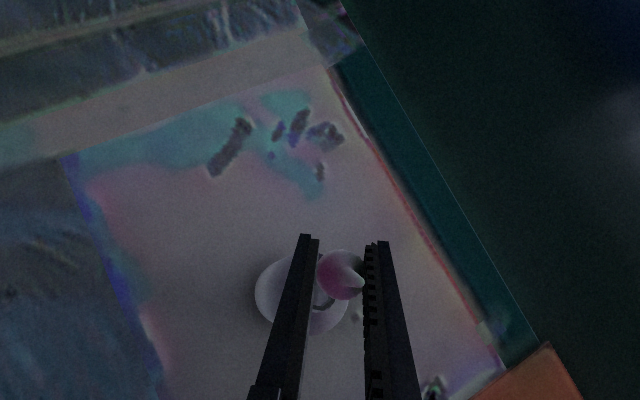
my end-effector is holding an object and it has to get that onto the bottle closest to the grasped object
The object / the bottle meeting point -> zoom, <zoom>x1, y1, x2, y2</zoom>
<zoom>280, 190, 410, 320</zoom>
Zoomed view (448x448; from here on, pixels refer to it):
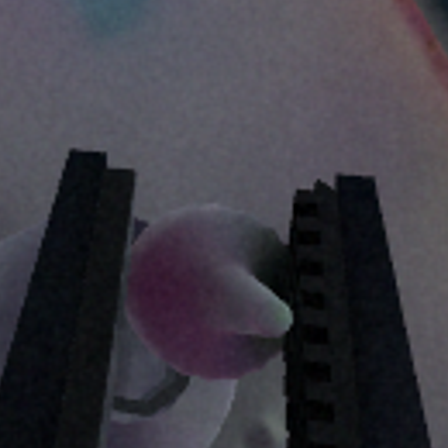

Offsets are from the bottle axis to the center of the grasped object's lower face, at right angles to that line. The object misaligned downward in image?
No

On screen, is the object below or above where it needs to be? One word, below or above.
above

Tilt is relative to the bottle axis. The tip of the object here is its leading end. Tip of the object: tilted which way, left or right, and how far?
5° to the right

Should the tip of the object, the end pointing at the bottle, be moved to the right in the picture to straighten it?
No

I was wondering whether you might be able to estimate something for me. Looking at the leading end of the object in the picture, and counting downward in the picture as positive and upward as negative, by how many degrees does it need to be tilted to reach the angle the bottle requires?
+8°

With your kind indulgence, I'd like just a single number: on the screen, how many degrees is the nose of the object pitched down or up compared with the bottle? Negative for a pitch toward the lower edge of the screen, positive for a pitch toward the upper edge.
+8°
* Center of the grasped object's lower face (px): (200, 285)
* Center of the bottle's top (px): (135, 353)
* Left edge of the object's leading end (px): (118, 284)
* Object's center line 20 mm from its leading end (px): (234, 300)
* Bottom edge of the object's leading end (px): (199, 369)
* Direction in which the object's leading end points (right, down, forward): [-0.10, 0.14, 0.99]
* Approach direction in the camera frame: [-0.18, 0.26, 0.95]
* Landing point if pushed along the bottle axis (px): (193, 288)
